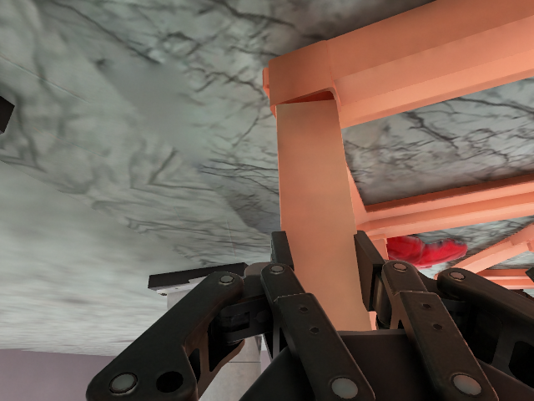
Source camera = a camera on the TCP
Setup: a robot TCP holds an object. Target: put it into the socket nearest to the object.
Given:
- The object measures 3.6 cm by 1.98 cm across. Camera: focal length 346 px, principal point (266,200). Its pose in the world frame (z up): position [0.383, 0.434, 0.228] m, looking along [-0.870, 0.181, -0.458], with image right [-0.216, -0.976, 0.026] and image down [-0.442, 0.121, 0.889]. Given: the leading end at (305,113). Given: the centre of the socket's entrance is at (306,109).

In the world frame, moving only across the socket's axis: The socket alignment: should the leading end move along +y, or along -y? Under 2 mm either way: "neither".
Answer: neither

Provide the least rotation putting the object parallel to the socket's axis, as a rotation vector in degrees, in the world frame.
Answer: [0, -1, 0]
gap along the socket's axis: 0.0040 m

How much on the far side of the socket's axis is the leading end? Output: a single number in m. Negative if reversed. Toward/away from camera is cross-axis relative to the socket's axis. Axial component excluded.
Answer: -0.0006

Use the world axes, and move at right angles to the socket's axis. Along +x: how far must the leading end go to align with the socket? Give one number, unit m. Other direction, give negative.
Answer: -0.0006

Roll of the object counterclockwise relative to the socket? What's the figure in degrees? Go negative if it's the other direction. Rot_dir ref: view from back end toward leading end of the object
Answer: -18

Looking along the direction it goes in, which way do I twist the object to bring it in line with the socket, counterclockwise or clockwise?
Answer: Twist it 18° counterclockwise.
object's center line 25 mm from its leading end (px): (309,146)
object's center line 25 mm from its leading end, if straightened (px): (309,147)
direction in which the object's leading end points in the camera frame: [-0.02, -0.88, 0.47]

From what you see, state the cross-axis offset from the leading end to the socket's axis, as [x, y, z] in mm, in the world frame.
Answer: [-0.6, -0.3, 0.0]

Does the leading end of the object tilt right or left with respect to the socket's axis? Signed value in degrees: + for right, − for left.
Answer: 0

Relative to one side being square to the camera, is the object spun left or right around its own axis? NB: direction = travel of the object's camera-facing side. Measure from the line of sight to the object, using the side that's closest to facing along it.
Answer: right

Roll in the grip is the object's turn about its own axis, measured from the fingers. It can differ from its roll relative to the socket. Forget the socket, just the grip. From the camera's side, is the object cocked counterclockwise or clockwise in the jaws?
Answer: counterclockwise

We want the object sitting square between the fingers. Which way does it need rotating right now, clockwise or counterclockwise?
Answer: It needs rotating clockwise, by 7°.
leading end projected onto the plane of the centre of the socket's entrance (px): (305,108)

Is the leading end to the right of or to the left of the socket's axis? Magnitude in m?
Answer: 0.0004 m left
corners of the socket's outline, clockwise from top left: (272,107), (331,88), (339,110), (283,127)
